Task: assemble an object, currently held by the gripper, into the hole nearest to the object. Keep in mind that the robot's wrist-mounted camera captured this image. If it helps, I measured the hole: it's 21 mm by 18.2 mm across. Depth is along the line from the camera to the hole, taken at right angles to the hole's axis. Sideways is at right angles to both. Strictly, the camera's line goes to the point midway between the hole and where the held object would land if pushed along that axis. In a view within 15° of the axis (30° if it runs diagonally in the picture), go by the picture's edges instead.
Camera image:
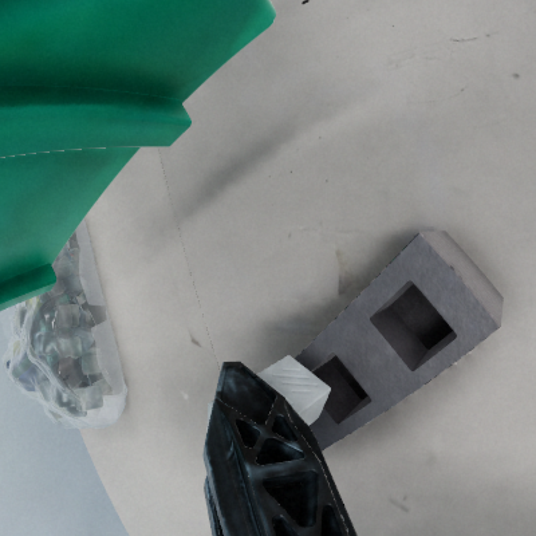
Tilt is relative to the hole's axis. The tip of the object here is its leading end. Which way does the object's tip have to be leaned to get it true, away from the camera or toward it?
Away
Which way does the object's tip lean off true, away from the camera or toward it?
Toward
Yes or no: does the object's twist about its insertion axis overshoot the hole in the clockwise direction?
No
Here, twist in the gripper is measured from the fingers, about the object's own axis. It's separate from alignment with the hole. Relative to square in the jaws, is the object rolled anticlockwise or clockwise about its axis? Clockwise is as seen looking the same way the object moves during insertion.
Anticlockwise
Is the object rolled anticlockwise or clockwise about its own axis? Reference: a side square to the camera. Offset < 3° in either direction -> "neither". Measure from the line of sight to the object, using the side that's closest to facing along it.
Anticlockwise
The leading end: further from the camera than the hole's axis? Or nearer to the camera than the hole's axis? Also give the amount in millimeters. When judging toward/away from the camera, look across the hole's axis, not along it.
Further, 6.8 mm
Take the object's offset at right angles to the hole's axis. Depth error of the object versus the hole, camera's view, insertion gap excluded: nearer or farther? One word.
farther
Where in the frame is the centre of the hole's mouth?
[335, 389]
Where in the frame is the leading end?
[304, 386]
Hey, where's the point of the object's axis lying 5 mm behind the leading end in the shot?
[295, 393]
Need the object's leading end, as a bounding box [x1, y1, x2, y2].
[280, 353, 332, 418]
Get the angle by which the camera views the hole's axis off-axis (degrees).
37.4°
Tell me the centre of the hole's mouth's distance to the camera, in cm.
12.1 cm
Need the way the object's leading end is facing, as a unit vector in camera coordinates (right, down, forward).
[0.70, -0.34, 0.62]
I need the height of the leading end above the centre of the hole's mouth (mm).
4.0 mm
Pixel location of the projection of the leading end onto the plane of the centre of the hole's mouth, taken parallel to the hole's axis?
[310, 382]
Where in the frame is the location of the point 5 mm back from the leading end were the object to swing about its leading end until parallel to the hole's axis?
[296, 392]
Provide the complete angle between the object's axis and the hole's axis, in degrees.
11.0°
